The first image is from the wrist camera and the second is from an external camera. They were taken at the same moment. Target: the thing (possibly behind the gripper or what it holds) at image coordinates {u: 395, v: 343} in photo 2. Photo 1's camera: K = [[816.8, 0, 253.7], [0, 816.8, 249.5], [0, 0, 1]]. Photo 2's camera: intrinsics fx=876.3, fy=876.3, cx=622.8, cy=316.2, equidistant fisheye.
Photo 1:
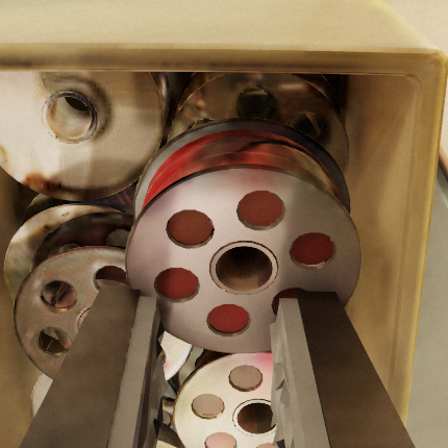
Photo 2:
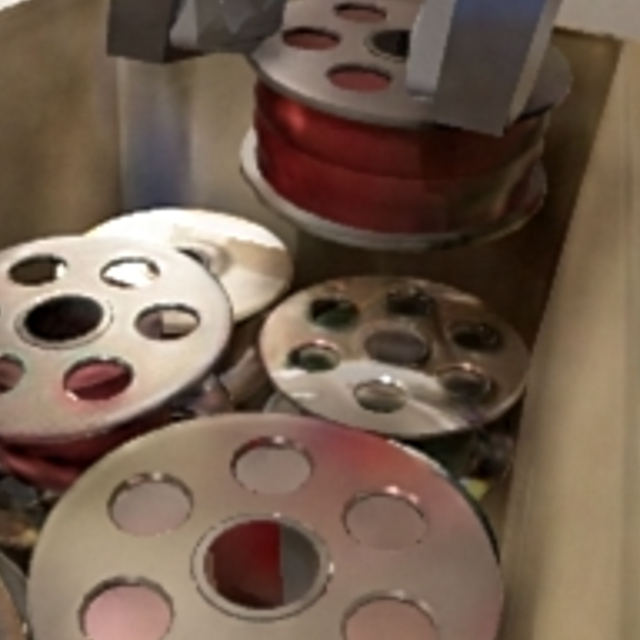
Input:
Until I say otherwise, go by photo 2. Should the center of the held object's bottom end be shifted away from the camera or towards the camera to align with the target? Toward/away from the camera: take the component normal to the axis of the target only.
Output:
Towards
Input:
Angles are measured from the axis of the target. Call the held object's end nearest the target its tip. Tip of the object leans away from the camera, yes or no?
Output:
Yes
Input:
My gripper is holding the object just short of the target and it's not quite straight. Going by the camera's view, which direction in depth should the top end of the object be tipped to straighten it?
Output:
Away from the camera
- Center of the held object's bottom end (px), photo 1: (242, 213)
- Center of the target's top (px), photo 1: (257, 159)
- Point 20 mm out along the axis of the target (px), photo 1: (258, 227)
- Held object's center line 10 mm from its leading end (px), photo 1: (243, 262)
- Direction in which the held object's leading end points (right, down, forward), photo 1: [-0.03, -0.60, 0.80]
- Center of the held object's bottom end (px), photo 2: (393, 164)
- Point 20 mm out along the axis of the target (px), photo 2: (417, 145)
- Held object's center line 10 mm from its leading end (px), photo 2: (408, 57)
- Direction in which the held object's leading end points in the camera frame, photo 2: [-0.24, 0.77, 0.59]
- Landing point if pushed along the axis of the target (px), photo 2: (376, 335)
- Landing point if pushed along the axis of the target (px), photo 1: (243, 154)
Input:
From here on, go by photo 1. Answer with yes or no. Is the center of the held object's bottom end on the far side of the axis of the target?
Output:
No
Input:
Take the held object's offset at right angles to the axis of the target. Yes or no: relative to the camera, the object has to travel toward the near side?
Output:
No
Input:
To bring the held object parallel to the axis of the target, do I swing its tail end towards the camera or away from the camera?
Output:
Towards
